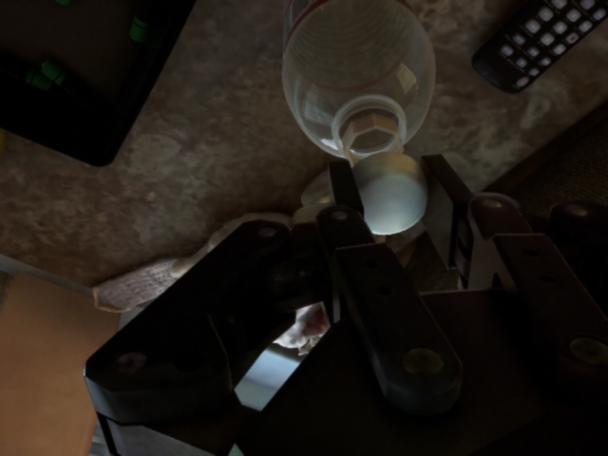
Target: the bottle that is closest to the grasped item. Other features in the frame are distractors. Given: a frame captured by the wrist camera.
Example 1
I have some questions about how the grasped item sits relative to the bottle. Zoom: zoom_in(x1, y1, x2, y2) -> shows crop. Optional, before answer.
zoom_in(300, 100, 460, 260)
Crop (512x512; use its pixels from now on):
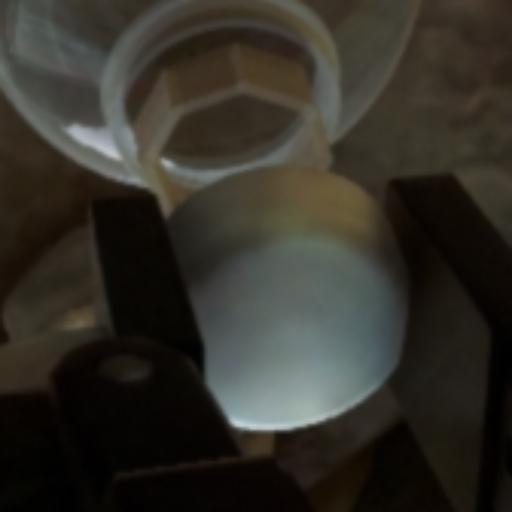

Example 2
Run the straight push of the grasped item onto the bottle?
Not yet. Swing the grasped item's tail end 2.9 degrees left and 7.1 degrees to the far side, pivoting on its leading end. Move the grasped item 1.6 mm to the near side. Then push it straight on.

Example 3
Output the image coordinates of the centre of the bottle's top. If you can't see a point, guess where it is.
[236, 163]

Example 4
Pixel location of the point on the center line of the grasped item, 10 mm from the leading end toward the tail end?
[285, 330]

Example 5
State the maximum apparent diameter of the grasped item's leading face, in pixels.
260

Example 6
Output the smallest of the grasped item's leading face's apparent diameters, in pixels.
208

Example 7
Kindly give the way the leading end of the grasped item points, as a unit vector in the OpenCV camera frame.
[-0.05, -0.61, 0.79]

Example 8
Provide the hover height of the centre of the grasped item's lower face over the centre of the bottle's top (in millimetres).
17.6

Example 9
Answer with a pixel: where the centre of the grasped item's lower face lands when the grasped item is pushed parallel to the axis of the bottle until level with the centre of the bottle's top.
[245, 173]

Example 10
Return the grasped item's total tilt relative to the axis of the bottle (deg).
7.7
